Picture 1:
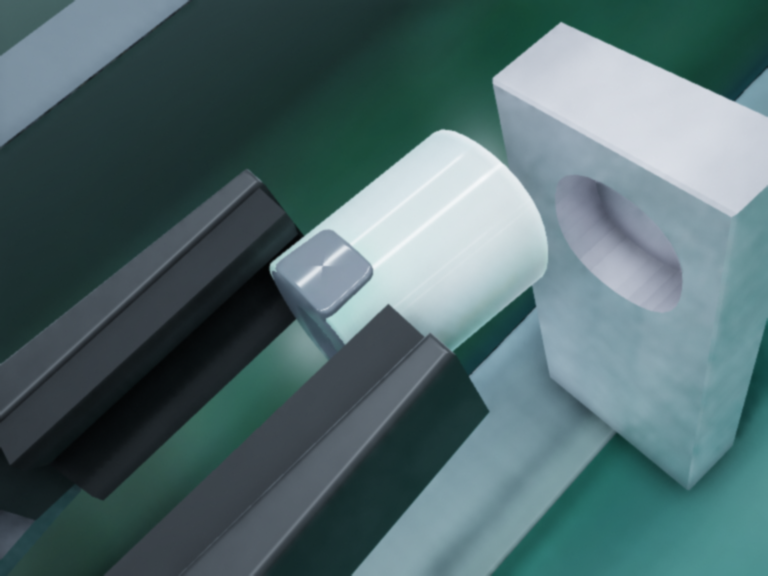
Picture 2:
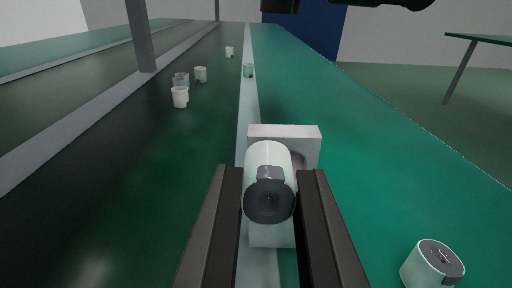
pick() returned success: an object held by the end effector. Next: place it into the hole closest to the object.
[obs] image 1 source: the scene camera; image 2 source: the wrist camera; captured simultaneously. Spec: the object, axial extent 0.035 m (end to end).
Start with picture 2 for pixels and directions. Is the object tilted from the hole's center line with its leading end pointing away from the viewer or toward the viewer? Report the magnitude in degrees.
2° away

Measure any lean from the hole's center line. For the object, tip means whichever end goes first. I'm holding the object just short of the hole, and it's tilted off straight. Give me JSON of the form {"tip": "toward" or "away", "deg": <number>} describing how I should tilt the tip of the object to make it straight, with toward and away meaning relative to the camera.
{"tip": "toward", "deg": 2}

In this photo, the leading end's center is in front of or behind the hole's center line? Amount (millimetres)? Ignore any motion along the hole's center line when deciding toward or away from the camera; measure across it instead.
17.0 mm in front

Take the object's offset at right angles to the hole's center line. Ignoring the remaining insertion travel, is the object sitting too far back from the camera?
No.

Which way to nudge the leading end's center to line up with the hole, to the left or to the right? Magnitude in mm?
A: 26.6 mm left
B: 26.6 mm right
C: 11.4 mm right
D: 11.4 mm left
C

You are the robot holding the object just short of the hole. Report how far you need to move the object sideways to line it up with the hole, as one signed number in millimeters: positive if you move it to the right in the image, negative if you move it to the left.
+11.4 mm
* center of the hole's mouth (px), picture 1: x=615, y=245
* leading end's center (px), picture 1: x=487, y=206
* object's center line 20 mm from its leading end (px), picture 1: x=397, y=280
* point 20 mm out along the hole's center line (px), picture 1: x=534, y=319
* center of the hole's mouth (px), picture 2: x=286, y=168
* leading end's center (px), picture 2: x=267, y=162
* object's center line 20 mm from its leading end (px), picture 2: x=267, y=183
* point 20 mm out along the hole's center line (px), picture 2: x=288, y=188
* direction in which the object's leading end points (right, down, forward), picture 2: [0.03, -0.48, 0.88]
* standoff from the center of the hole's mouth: 15.0 mm
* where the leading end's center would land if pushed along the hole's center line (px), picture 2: x=267, y=149
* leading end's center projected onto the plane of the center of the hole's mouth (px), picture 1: x=551, y=151
